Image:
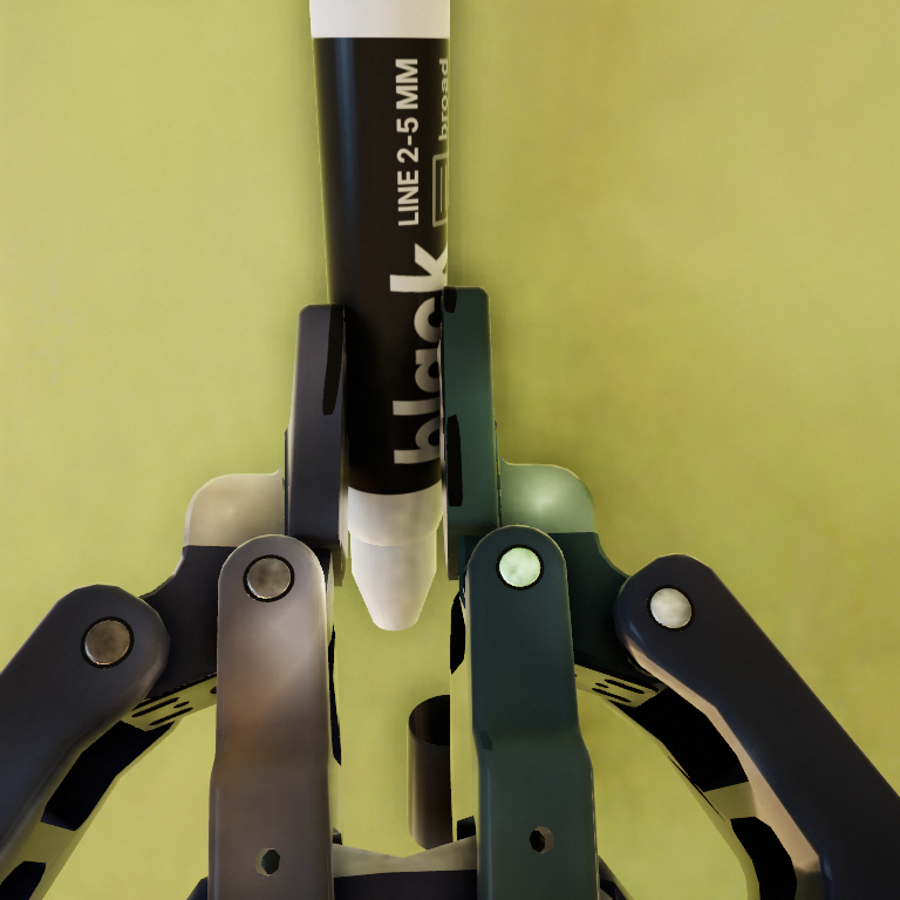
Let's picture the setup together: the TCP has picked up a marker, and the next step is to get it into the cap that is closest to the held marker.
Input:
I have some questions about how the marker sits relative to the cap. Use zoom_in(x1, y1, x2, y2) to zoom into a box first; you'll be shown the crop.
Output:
zoom_in(120, 330, 580, 790)
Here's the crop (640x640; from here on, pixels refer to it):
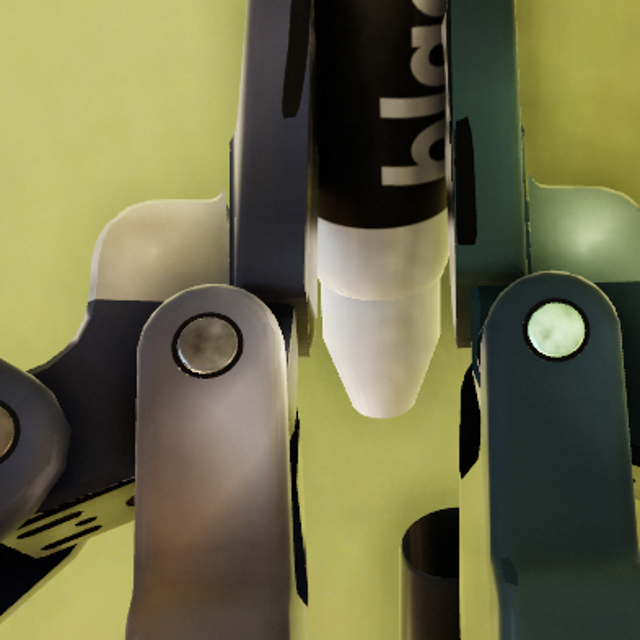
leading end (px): (383, 399)
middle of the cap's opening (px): (456, 542)
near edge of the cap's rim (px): (461, 579)
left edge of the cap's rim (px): (401, 548)
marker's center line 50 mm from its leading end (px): (374, 18)
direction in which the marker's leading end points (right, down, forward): [-0.01, 0.91, 0.41]
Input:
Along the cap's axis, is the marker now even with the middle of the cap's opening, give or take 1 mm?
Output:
no
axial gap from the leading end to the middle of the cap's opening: 23 mm
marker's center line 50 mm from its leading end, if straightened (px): (346, 12)
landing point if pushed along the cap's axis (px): (397, 548)
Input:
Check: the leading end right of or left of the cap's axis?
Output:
left
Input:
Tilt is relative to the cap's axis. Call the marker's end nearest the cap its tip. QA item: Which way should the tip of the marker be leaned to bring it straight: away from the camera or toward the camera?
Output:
The tip should be leaned 4° toward the camera.
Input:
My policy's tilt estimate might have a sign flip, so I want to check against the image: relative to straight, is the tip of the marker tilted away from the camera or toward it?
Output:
The tip is tilted away from the camera.
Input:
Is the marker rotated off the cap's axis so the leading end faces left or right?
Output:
left
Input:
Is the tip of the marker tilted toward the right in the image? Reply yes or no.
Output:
no
